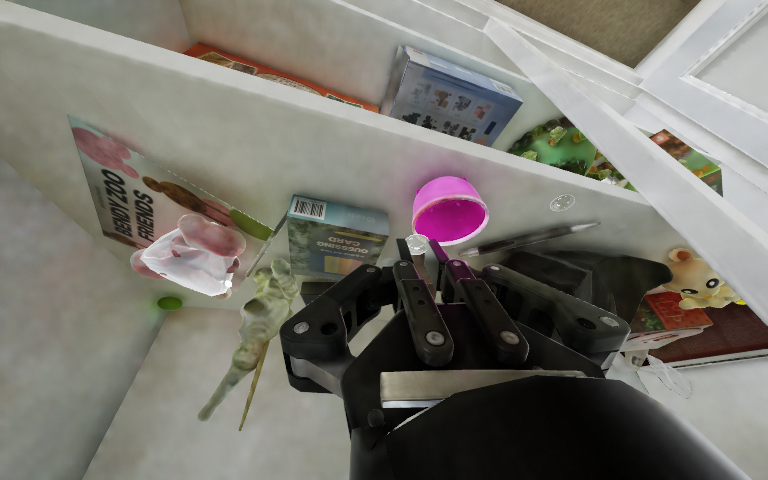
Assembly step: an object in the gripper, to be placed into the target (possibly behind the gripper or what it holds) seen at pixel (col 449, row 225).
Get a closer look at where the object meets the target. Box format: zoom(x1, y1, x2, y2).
zoom(300, 120, 560, 380)
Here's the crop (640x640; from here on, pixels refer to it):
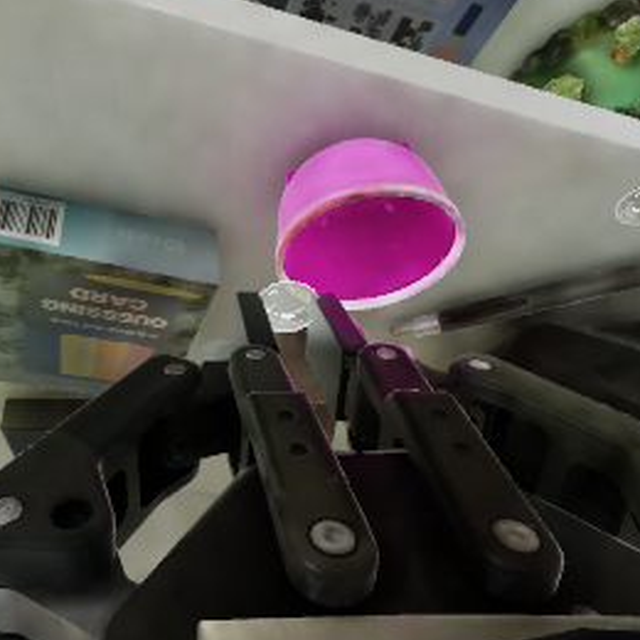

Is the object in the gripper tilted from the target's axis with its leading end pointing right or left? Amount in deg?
2° left

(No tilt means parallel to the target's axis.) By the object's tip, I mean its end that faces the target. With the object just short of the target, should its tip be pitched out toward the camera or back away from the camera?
Out toward the camera

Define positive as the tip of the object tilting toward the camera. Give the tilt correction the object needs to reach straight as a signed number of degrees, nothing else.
7

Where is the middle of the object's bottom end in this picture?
(285, 299)

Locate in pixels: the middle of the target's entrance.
(368, 258)

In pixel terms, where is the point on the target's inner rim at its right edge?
(459, 241)

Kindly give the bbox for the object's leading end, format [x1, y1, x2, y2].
[254, 277, 316, 319]

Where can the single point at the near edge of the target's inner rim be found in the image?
(363, 199)

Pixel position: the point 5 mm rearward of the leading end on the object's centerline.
(287, 312)

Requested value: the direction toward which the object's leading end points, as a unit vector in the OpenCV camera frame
[-0.03, -0.73, 0.68]

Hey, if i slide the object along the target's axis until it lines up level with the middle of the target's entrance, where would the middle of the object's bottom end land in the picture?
(280, 261)
